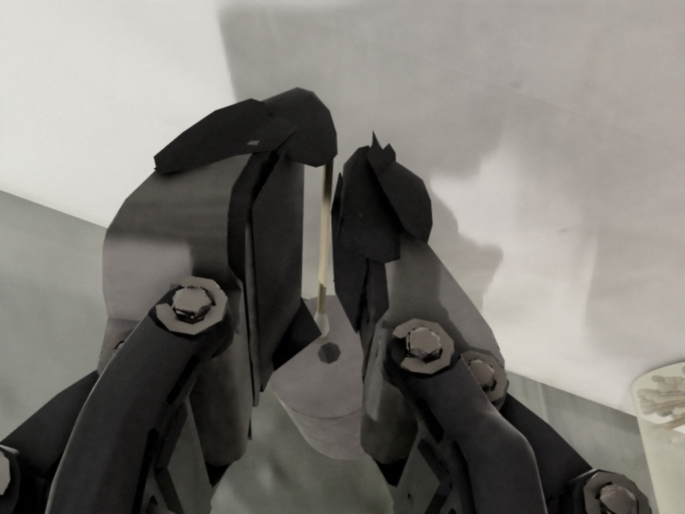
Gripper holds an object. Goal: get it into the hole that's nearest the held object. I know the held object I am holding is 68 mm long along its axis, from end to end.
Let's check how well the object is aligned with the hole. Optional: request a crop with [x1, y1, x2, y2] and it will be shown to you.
[240, 270, 380, 410]
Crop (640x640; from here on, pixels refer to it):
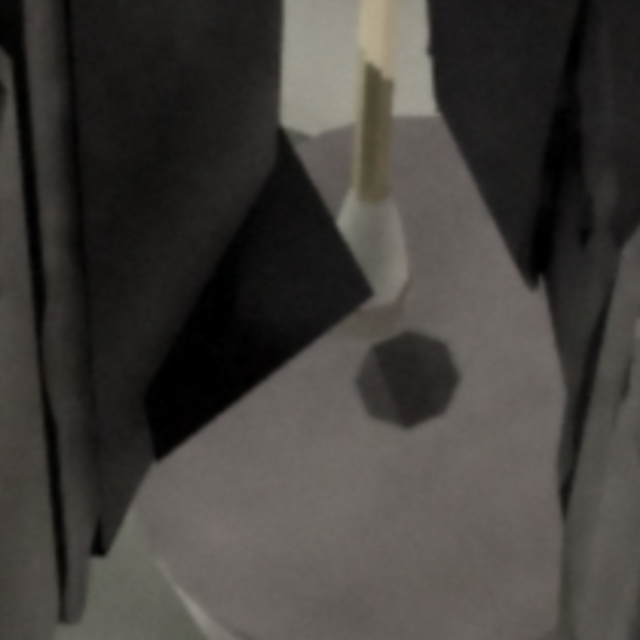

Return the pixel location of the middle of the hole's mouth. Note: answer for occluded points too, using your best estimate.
(407, 379)

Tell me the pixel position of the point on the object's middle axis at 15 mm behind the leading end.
(372, 167)

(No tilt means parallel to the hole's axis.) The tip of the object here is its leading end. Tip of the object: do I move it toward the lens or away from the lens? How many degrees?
Away from the lens, 9°

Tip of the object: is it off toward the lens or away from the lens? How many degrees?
Toward the lens, 9°

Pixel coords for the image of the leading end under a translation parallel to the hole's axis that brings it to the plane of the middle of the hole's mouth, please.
(403, 425)

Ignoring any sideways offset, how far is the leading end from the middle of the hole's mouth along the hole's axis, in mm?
17.0 mm

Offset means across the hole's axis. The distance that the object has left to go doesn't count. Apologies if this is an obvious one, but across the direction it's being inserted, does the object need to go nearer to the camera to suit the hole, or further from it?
further

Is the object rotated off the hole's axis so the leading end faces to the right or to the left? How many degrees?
14° left

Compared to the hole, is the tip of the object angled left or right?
Left.

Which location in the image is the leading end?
(363, 323)
